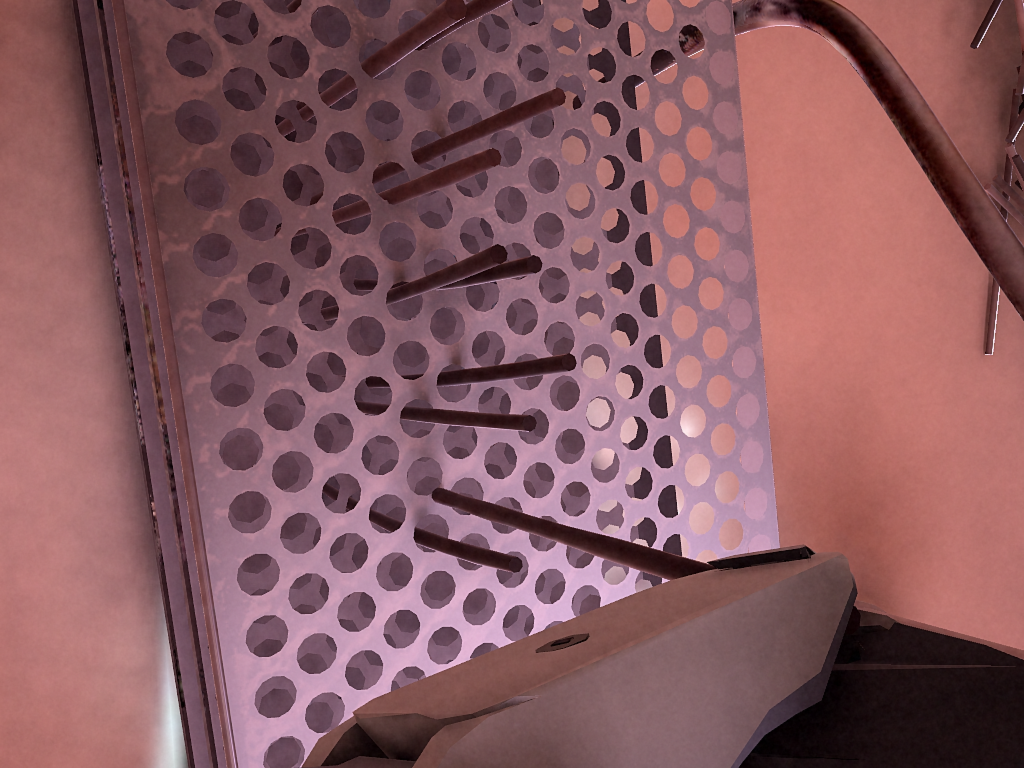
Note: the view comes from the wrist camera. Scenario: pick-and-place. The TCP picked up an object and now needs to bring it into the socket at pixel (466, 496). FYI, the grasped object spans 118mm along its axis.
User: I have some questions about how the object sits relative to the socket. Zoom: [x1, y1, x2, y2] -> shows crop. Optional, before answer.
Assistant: [360, 390, 580, 610]
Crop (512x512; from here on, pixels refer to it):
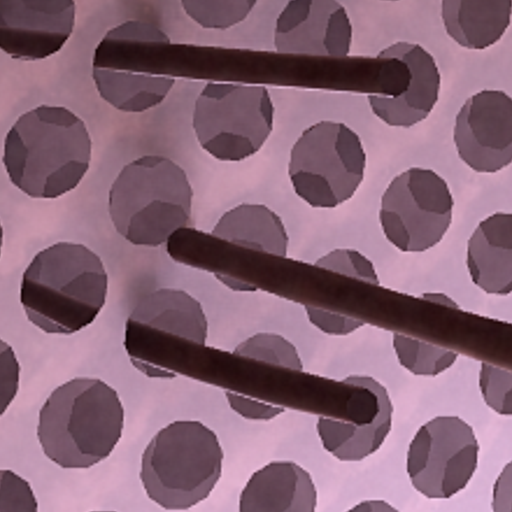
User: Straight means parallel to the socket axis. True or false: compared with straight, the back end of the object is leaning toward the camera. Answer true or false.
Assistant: true
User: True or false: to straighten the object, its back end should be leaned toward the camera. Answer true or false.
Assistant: false
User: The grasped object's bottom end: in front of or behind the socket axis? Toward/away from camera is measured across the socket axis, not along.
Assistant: In front
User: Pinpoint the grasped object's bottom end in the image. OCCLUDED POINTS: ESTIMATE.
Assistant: (183, 245)
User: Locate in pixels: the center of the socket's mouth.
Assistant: (248, 247)
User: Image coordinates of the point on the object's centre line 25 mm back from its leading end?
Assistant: (285, 275)
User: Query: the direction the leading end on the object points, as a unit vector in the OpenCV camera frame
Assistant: [-0.39, 0.01, 0.92]
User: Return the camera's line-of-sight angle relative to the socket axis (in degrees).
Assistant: 28
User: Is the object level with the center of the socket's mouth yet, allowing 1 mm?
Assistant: Yes
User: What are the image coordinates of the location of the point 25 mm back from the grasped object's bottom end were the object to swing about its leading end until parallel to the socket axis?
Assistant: (319, 285)
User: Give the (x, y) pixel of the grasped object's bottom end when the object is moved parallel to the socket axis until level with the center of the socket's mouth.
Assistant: (182, 244)
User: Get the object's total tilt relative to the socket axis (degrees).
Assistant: 7
